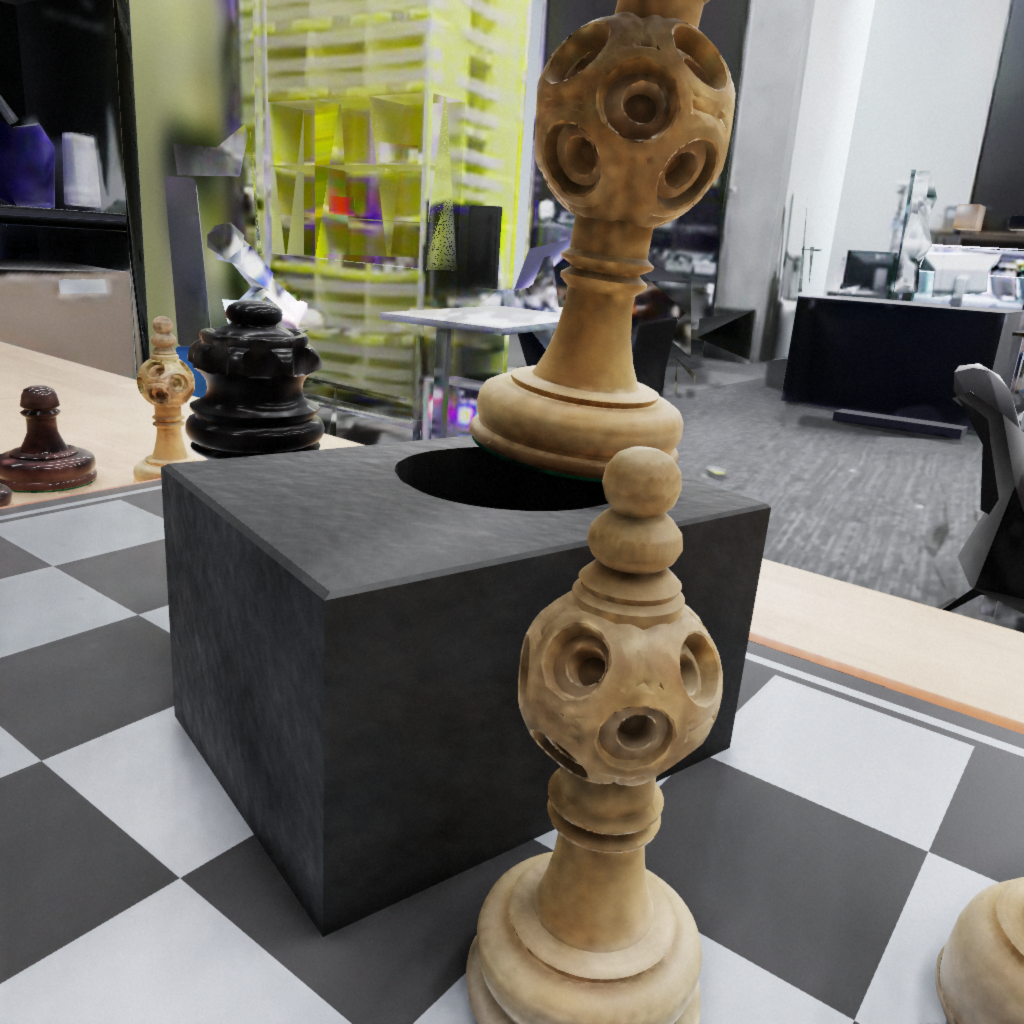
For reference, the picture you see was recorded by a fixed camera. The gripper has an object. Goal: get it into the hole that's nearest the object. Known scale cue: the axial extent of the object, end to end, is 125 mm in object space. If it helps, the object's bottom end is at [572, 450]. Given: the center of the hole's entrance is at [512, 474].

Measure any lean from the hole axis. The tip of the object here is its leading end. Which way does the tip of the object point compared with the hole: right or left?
Left

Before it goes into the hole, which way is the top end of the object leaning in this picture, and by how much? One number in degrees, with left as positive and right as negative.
-4.5°

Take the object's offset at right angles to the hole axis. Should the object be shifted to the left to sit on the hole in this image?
Yes

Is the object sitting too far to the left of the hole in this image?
No

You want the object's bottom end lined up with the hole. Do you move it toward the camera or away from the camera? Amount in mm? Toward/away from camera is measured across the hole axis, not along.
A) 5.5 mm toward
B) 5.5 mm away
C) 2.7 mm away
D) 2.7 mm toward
D

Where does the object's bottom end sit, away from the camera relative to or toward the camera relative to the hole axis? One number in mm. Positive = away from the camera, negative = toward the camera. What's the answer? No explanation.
2.7

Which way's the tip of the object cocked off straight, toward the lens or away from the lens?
Away

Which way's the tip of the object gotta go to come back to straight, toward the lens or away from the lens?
Toward
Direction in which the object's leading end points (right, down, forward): [-0.15, 0.93, 0.33]
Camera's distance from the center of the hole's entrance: 14.7 cm
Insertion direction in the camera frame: [-0.07, 0.95, 0.30]
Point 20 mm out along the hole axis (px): [521, 359]
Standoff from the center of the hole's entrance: 4.5 mm
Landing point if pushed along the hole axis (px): [569, 475]
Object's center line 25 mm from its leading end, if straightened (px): [586, 304]
